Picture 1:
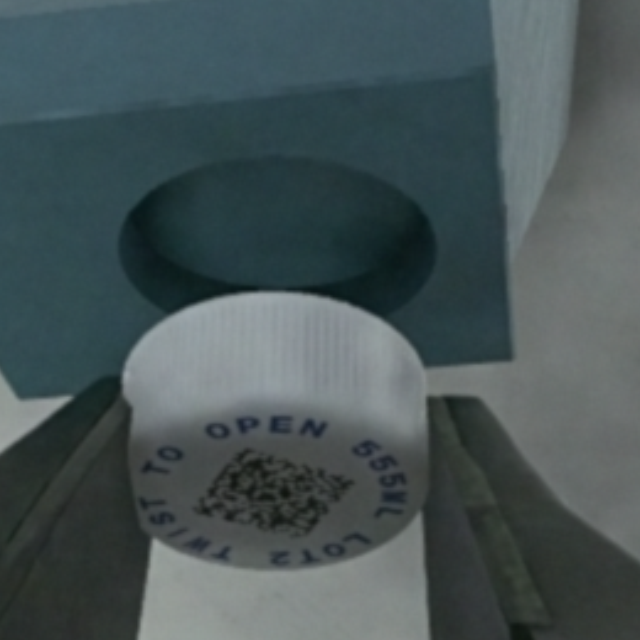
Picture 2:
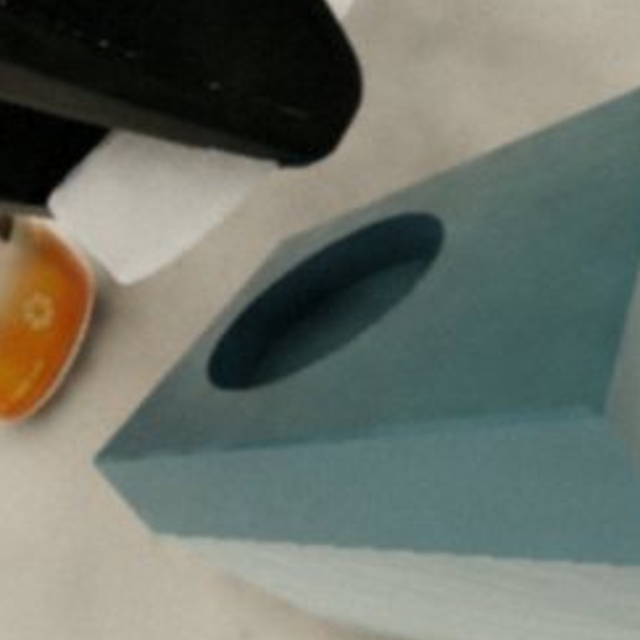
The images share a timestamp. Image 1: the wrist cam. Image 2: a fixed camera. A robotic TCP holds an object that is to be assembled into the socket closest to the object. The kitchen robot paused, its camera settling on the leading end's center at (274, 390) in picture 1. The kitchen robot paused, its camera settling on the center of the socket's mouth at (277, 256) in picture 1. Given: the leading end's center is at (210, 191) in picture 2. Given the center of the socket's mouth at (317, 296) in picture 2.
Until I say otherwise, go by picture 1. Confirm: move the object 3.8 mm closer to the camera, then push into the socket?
No. That move goes the wrong way. Tilt the object's tail end 7.7° farther from the camera, pivoting on its leading end. Move the object 3.8 mm farther from the camera. Then push it straight in.
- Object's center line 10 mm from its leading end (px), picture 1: (273, 473)
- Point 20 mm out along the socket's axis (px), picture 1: (275, 417)
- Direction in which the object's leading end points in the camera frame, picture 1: [0.00, -0.76, 0.64]
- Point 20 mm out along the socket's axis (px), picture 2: (225, 167)
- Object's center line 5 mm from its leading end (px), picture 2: (182, 160)
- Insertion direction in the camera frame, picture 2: [0.59, 0.78, 0.20]
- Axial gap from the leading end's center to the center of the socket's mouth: 19.0 mm
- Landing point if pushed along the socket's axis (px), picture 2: (301, 315)
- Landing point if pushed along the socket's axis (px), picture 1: (276, 236)
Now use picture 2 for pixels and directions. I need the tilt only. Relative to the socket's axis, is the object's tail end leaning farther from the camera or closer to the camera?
Closer
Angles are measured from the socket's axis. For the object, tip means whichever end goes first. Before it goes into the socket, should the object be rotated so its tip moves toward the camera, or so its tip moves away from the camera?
It should be rotated so its tip moves toward the camera.
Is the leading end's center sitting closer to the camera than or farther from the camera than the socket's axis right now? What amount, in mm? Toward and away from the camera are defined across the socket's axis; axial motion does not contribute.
Closer, 2.3 mm
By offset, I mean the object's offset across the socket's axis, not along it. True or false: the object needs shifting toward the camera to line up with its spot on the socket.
False
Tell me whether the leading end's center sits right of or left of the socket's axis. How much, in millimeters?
Left, 3.1 mm
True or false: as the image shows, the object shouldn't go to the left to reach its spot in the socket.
True
